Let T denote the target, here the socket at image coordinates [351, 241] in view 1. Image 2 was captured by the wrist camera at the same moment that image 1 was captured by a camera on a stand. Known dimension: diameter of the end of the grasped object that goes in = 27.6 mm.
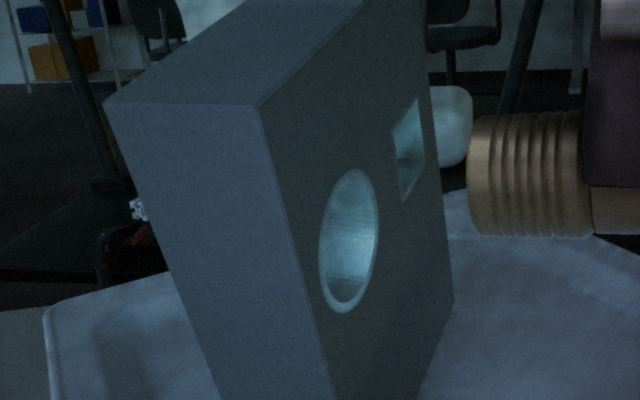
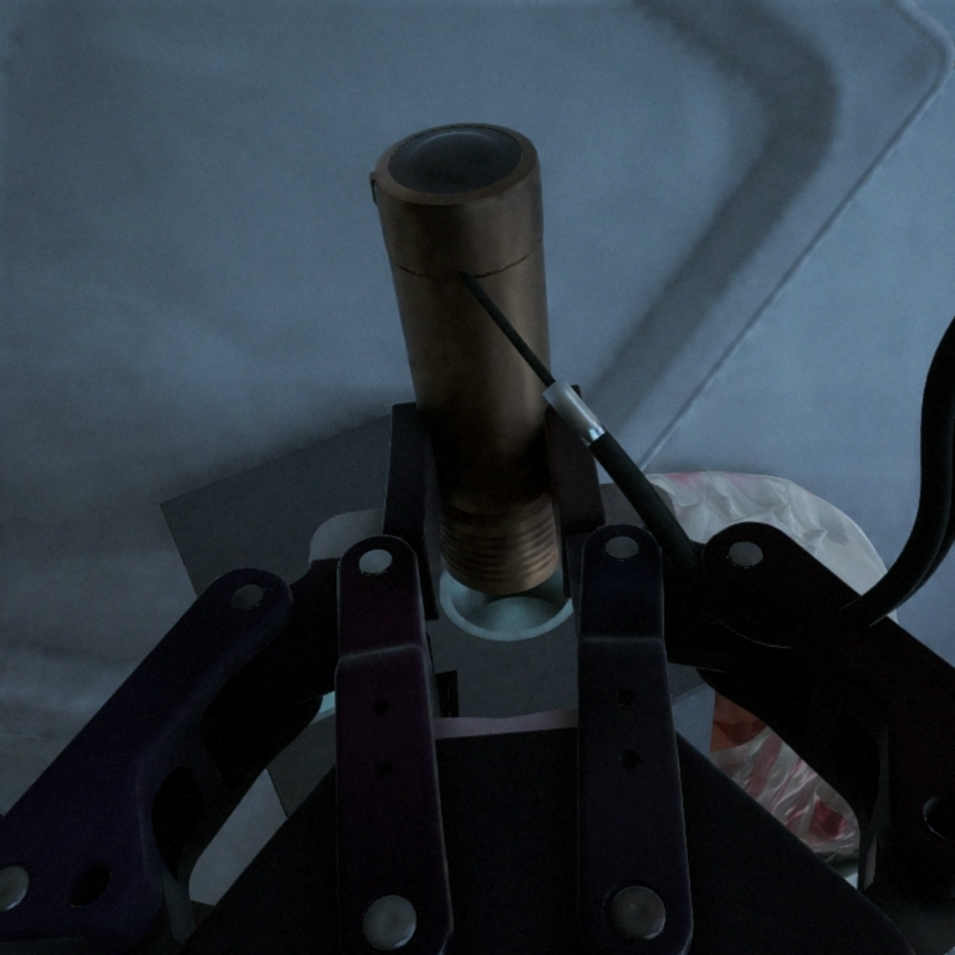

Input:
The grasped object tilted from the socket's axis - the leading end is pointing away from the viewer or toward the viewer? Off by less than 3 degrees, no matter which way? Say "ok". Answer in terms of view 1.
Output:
ok
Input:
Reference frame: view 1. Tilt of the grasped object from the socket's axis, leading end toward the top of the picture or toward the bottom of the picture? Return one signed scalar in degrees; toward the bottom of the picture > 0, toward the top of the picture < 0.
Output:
5
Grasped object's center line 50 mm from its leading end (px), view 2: (481, 369)
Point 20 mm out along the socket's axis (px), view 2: (503, 527)
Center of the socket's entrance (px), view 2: (510, 584)
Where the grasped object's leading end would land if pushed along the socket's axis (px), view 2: (514, 641)
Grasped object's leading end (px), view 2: (503, 545)
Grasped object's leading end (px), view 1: (481, 176)
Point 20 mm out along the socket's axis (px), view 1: (426, 249)
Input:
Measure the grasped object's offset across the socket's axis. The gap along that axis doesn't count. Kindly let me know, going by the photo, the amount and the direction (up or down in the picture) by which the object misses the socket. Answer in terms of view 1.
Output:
Up, 18.2 mm
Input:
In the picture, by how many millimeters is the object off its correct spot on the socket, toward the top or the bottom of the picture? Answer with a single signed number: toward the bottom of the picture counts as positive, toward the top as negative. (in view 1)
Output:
-18.2 mm
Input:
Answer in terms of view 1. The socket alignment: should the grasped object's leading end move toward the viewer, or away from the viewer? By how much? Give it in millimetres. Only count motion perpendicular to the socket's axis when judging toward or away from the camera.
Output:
Away, 3.5 mm
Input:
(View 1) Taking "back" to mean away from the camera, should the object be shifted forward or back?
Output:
back
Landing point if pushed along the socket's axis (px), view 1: (352, 168)
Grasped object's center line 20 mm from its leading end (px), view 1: (574, 174)
